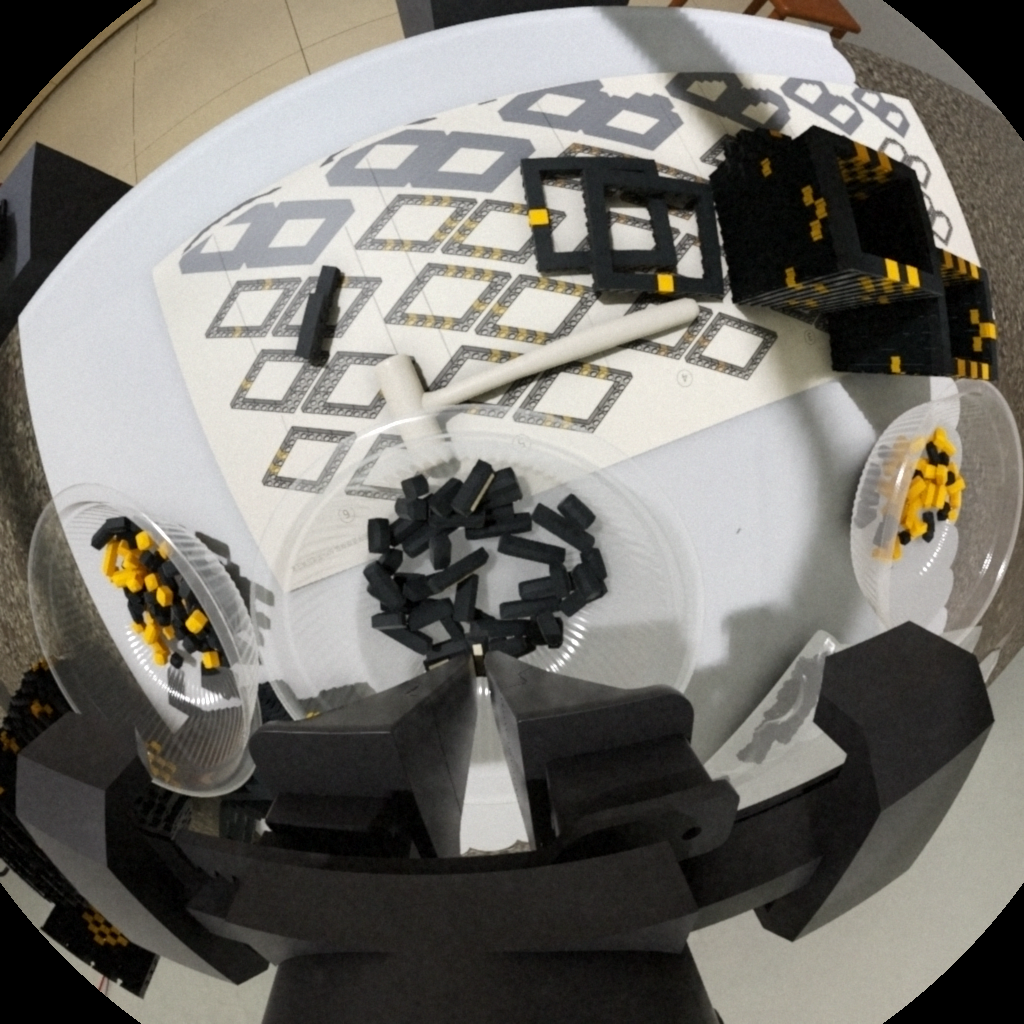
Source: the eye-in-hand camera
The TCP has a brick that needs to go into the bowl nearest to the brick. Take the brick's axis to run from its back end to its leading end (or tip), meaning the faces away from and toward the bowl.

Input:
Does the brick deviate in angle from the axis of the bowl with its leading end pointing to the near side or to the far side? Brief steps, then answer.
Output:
If it were straight, the brick would be seen about 33° from end-on
It's seen about 22° from end-on
Its back end leans 33 - 22 = 11° to the near side, so its leading end points to the far side
So: Far side
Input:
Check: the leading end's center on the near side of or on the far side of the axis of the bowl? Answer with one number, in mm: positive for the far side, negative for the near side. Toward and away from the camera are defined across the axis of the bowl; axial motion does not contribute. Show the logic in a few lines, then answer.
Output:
Leading end at x=479, y=651, bowl at x=476, y=660
Gap along the axis ≈ 4.5 mm
Pushed straight in, it lands at x=479, y=644
Its miss has a component of 16.9 px to the near side
Scale that way ≈ 2.43 px/mm
Offset = 16.9 / 2.43 = 7.0 mm
So: -7.0
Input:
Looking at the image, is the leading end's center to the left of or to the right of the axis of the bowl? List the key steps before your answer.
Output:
Leading end at x=479, y=651, bowl at x=476, y=660
Gap along the axis ≈ 4.5 mm
Pushed straight in, it lands at x=479, y=644
Its miss has a component of 3.1 px right
Scale that way ≈ 2.95 px/mm
Offset = 3.1 / 2.95 = 1.1 mm
So: Right
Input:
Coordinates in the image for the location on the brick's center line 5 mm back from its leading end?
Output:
x=479, y=657
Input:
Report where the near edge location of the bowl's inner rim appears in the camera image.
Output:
x=486, y=432
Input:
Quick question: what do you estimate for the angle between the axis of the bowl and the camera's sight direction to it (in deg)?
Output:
34°
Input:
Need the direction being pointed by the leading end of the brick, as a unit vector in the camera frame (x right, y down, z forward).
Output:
[-0.06, -0.06, 1.00]
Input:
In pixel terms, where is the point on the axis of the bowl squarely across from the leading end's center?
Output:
x=475, y=668
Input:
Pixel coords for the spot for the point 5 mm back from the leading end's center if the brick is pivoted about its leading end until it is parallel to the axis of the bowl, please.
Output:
x=479, y=659
